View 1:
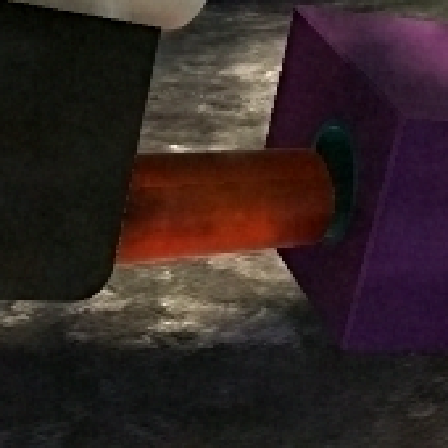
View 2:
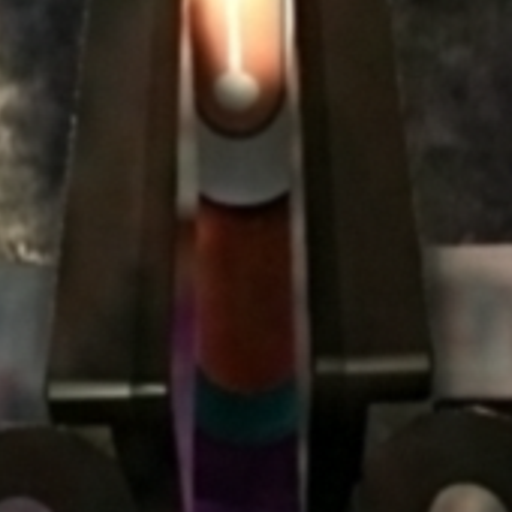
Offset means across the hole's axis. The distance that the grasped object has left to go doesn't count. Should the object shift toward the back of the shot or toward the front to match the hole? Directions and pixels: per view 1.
Toward the front
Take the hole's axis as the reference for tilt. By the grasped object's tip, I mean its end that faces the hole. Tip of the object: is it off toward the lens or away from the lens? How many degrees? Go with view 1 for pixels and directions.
Away from the lens, 8.8°
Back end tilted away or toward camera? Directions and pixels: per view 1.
toward
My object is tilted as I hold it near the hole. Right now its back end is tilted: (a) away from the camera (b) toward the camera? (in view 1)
b
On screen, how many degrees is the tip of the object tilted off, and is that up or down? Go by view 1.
6.4°, up
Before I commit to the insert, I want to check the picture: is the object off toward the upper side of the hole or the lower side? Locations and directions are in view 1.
It's off toward the lower side in the picture.
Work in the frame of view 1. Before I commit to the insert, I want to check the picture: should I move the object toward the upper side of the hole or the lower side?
Move it toward the upper side in the picture.
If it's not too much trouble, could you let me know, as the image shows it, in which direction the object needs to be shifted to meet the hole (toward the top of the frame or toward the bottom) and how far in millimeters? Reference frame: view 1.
Toward the top of the frame, 1.6 mm
